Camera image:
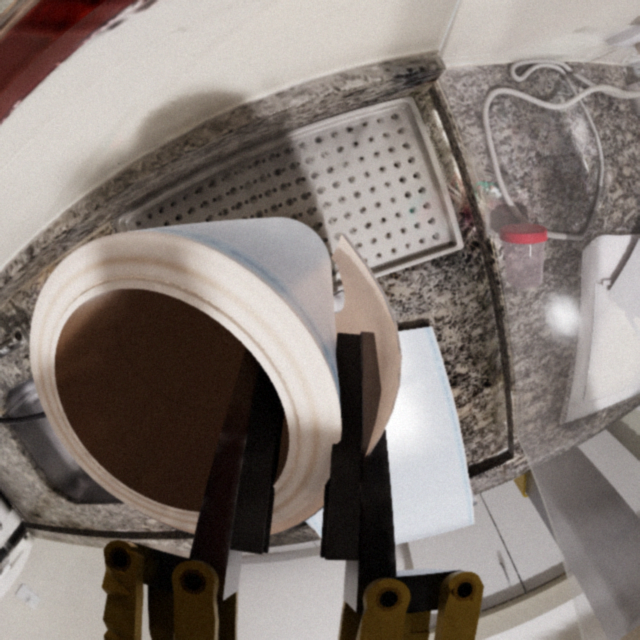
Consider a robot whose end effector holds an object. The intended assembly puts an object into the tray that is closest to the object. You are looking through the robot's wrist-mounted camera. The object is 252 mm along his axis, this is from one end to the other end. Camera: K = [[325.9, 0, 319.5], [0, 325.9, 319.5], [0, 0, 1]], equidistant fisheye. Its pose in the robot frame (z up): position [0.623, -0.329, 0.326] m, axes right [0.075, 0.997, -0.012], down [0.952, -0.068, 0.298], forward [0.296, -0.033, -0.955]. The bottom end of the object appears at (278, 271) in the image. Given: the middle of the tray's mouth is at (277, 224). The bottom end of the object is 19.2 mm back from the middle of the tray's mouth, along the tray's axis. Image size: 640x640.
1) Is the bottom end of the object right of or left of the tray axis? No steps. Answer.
right

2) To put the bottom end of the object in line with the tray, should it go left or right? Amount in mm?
left, 3 mm
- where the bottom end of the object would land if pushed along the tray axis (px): (280, 268)

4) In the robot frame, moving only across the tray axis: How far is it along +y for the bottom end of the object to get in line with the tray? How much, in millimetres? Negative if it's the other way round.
+1

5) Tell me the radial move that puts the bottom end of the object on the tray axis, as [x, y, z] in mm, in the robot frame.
[-46.6, 0.6, 0.0]

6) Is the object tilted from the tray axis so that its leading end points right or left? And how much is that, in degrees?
right, 1 deg
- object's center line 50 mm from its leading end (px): (269, 281)

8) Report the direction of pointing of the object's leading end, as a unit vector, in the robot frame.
[-0.01, 0.01, -1.00]
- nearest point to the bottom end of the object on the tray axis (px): (274, 224)

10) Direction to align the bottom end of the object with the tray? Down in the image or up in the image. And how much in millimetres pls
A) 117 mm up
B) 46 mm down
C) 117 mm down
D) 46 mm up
D

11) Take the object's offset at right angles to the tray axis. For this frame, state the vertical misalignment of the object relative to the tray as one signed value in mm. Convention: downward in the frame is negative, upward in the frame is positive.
-46 mm

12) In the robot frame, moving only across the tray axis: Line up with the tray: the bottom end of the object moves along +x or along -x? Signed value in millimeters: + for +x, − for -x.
-47
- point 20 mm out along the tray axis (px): (274, 224)
